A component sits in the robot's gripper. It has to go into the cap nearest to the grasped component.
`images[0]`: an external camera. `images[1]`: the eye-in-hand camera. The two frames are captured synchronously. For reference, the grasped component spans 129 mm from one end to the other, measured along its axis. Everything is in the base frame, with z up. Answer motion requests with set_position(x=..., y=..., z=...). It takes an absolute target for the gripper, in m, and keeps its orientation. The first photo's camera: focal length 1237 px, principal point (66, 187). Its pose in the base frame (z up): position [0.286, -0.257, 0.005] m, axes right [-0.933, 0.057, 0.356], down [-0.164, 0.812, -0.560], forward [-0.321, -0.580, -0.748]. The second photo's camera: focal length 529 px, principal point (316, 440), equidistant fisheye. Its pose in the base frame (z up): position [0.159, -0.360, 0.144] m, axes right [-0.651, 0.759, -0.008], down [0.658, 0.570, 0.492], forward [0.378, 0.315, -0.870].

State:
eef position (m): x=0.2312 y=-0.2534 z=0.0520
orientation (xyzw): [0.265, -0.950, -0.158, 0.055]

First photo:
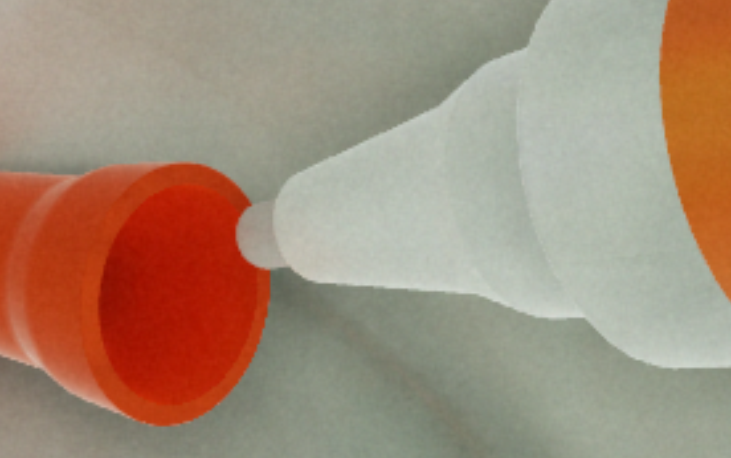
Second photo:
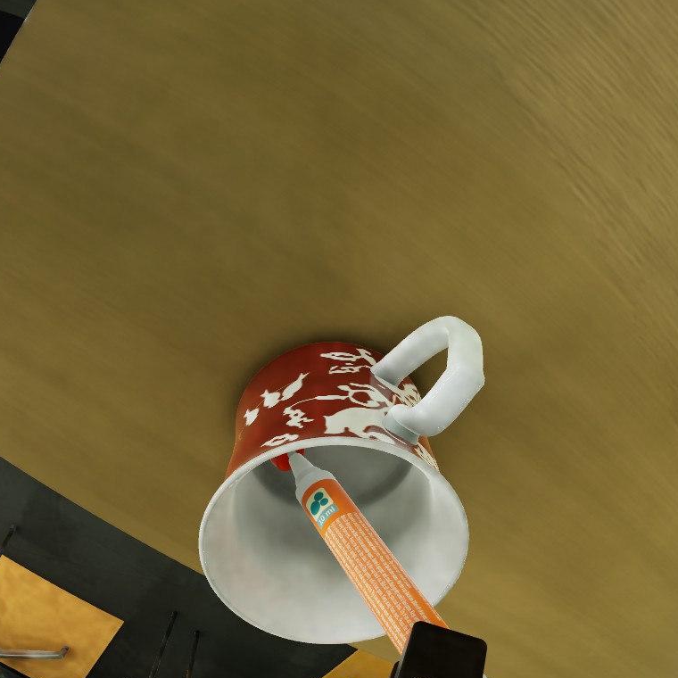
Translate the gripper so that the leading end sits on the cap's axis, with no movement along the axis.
set_position(x=0.2334, y=-0.2498, z=0.0504)
